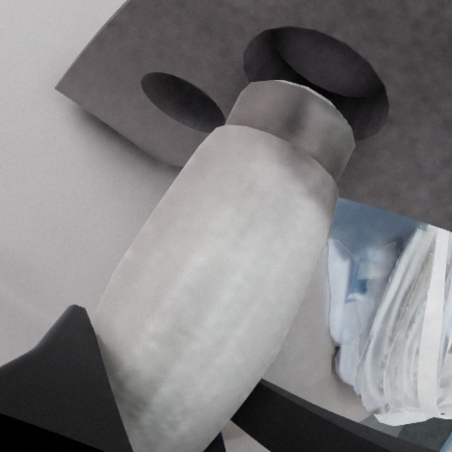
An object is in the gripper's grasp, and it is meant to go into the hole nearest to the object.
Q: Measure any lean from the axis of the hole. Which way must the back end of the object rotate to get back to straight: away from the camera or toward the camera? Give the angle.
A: Toward the camera, 4°

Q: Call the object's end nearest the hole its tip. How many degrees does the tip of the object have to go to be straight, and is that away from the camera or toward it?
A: 4°, away from the camera

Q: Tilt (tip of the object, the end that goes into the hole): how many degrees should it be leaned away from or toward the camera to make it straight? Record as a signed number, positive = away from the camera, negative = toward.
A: 4°

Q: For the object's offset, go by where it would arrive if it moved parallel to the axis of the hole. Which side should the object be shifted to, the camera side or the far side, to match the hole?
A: The camera side, 1.8 mm.
